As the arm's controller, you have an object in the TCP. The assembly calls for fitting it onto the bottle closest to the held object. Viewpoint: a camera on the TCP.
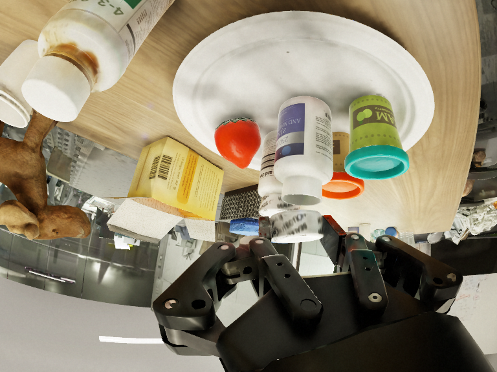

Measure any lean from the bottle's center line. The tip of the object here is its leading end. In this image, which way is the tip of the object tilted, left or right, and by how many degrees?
Left, 9 degrees

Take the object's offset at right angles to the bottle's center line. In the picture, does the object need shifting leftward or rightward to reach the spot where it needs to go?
It needs shifting rightward.

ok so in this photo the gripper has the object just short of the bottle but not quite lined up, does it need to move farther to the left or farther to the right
farther to the right

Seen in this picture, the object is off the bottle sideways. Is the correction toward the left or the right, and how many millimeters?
Toward the right, 3.5 mm
